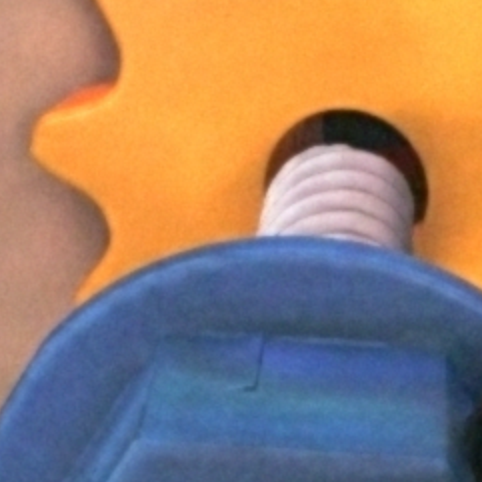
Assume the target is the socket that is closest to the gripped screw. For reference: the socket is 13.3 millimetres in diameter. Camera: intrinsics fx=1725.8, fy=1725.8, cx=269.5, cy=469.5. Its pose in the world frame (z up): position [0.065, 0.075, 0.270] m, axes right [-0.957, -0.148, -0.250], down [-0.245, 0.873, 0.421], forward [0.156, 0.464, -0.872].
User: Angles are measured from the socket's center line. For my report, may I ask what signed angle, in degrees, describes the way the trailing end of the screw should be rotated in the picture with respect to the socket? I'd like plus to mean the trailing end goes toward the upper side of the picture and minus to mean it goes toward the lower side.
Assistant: +4°
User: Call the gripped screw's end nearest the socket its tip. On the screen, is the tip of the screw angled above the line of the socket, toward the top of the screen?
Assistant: Yes
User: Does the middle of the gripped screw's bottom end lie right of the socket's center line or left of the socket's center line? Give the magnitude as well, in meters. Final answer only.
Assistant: 0.000 m
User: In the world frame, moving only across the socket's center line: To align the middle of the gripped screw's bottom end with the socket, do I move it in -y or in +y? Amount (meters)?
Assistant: 0.000 m
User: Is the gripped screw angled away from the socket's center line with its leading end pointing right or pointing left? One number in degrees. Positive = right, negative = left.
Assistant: -10
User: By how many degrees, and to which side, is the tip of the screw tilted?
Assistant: 10° to the left
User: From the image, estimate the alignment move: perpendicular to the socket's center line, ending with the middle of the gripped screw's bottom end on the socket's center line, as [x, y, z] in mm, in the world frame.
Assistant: [0.2, 0.2, 0.0]
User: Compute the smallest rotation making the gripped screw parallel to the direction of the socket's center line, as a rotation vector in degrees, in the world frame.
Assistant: [3, 10, 0]
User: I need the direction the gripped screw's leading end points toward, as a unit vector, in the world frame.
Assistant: [0.18, -0.05, -0.98]
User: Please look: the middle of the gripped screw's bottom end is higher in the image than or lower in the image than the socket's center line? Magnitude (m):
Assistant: 0.000 m
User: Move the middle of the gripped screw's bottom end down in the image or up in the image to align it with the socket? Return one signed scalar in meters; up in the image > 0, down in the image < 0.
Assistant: 0.000
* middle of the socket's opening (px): [345, 192]
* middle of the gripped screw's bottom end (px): [331, 213]
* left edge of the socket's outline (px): [264, 186]
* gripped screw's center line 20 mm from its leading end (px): [317, 323]
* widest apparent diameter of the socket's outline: 166 px
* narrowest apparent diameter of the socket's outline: 157 px
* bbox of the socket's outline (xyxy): [264, 109, 426, 270]
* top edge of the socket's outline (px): [346, 109]
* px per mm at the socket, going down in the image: 12.0
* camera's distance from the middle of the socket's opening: 14.1 cm
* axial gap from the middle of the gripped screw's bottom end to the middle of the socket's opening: 0.006 m
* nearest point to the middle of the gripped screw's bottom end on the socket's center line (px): [327, 215]
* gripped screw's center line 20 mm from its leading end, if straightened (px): [266, 299]
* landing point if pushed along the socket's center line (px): [348, 190]
